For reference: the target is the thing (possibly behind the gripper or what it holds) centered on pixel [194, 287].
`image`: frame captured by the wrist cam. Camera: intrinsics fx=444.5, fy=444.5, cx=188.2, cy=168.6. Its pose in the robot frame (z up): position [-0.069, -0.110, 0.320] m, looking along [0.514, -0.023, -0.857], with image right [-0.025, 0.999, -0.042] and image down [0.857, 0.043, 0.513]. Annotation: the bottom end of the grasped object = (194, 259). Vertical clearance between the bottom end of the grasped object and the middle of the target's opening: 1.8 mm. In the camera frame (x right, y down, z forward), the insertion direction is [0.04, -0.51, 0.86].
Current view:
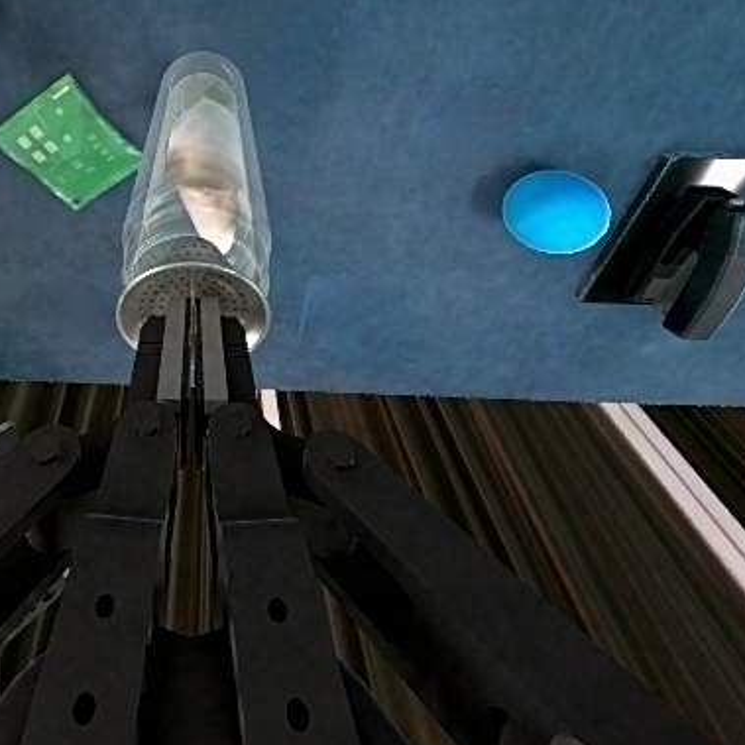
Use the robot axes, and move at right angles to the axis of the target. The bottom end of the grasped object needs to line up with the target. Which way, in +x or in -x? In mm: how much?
+x, 16 mm

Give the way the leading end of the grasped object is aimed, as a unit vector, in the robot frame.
[0.01, -0.02, -1.00]

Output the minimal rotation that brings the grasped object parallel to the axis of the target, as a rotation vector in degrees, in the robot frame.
[1, 0, 0]

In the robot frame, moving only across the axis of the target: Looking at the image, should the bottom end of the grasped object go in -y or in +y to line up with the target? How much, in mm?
+y, 1 mm

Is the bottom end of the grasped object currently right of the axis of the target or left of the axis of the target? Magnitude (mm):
Left, 1 mm

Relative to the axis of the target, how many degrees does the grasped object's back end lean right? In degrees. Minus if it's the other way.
1

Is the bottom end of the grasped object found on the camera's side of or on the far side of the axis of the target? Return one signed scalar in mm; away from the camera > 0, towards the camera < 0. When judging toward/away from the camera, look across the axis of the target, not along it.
-16

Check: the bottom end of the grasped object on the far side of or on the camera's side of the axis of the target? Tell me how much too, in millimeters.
Camera's side, 16 mm

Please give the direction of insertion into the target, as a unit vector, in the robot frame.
[0.00, 0.00, -1.00]

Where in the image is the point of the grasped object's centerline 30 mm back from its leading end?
(192, 328)

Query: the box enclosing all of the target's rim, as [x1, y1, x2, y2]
[129, 236, 260, 331]

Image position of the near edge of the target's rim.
(197, 236)

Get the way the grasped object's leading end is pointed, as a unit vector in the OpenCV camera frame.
[0.02, -0.51, 0.86]

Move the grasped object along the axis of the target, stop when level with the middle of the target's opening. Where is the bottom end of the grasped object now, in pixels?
(194, 255)

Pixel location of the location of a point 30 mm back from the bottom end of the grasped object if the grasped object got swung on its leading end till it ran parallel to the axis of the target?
(190, 329)
